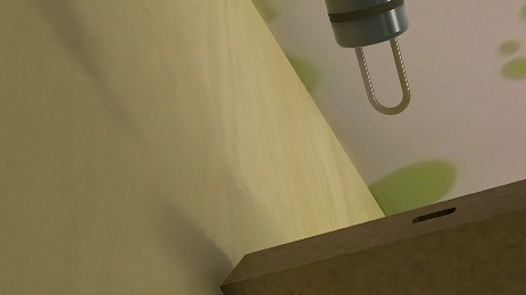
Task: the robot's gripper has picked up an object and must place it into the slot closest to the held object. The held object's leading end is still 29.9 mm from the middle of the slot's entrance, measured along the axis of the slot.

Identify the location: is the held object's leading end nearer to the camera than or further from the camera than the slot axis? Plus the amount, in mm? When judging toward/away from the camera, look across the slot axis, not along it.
further, 1 mm
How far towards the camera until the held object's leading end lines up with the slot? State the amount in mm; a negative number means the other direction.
1
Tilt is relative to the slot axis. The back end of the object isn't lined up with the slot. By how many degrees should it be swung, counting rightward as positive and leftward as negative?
-9°
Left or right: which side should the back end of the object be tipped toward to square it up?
Left
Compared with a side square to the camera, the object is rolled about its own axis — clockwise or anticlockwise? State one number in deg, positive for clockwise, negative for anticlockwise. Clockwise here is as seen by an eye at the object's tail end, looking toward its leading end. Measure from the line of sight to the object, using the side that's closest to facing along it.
21
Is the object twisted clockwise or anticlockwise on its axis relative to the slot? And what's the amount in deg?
0 degrees
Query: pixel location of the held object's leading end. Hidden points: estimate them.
[394, 115]
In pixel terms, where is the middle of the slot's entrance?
[433, 215]
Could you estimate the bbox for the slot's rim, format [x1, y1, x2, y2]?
[411, 207, 456, 223]
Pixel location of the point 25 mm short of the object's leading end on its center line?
[369, 21]
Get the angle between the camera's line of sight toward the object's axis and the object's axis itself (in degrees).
75 degrees
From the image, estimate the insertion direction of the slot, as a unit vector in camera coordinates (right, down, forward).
[0.38, 0.84, 0.39]
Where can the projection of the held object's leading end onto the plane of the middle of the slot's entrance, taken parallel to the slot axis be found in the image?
[437, 212]
